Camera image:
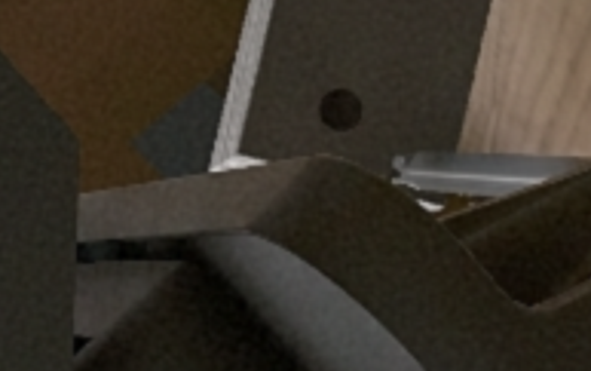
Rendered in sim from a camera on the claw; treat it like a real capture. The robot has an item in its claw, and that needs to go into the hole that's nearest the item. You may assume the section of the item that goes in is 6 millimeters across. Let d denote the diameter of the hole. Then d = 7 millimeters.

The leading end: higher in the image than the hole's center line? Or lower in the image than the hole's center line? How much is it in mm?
9.5 mm lower
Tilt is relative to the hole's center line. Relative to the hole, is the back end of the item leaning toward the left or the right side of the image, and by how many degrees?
Toward the right side, 7 degrees
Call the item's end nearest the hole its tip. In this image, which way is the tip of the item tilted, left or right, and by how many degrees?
Left, 7 degrees
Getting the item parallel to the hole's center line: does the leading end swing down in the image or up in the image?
Down
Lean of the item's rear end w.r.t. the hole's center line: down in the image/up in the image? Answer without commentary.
Down
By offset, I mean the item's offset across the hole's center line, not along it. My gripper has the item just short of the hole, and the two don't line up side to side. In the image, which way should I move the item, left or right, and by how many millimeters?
Left, 8.0 mm
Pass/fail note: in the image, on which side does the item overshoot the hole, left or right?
Right
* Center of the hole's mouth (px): (340, 109)
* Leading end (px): (396, 168)
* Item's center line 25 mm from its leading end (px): (453, 172)
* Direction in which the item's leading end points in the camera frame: [-0.38, -0.05, 0.92]
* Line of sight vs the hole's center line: 12 degrees
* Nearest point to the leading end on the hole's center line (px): (346, 106)
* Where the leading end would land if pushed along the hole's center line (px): (389, 170)
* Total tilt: 9 degrees
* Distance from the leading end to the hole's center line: 12.4 mm
